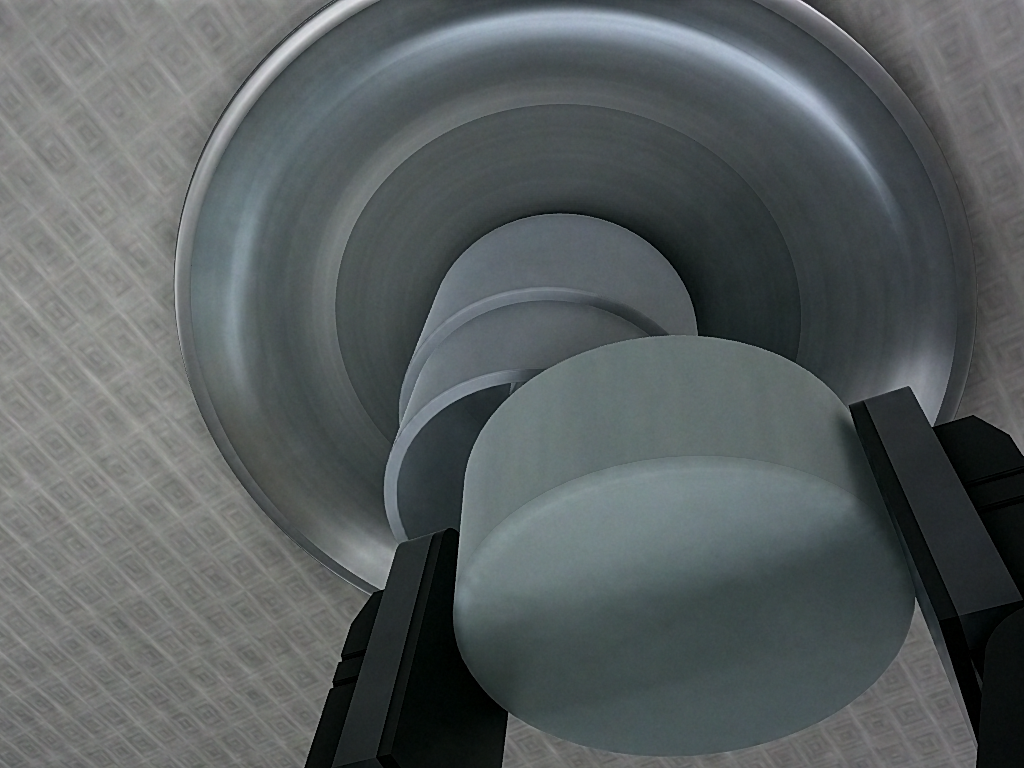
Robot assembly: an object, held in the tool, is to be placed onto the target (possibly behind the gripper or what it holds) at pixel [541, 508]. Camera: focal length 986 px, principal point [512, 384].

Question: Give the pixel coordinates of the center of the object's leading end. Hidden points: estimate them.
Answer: [661, 495]
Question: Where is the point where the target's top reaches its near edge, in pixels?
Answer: [542, 368]
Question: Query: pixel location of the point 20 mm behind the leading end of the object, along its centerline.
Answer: [678, 619]
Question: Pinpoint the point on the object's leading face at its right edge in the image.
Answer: [862, 495]
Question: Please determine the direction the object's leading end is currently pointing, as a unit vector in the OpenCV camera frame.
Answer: [0.02, -0.62, 0.79]
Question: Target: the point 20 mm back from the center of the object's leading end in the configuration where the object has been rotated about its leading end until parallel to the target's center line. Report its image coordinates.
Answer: [667, 601]
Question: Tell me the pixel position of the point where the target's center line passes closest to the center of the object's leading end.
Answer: [538, 532]
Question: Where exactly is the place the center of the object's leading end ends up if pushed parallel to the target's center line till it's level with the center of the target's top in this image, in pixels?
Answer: [660, 472]
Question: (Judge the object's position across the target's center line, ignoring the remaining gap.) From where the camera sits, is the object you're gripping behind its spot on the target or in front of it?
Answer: In front
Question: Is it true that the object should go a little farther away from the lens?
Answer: Yes
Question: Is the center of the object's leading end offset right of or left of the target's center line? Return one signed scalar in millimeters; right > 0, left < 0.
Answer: +16.1
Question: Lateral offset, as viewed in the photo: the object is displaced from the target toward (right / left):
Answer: Right
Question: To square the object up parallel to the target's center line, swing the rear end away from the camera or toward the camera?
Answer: Toward
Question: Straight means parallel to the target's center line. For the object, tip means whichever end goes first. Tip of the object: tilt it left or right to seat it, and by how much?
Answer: Right by 4°
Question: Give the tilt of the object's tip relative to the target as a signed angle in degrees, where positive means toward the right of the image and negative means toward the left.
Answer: -4°
